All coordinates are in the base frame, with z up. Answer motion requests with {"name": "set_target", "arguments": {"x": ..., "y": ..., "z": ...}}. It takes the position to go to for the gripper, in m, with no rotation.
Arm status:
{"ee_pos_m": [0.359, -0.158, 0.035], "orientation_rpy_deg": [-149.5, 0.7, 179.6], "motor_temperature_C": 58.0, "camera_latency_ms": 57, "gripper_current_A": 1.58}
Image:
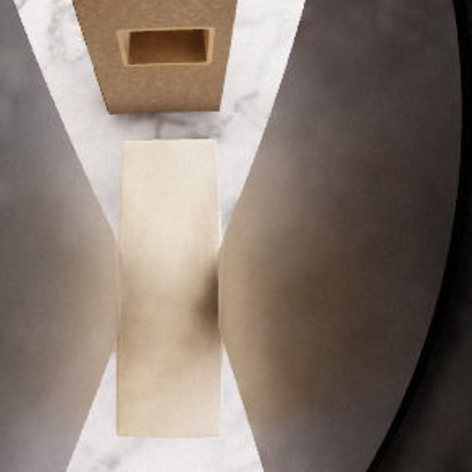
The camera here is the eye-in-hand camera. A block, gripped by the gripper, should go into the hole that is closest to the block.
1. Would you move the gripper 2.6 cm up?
{"name": "set_target", "arguments": {"x": 0.359, "y": -0.158, "z": 0.061}}
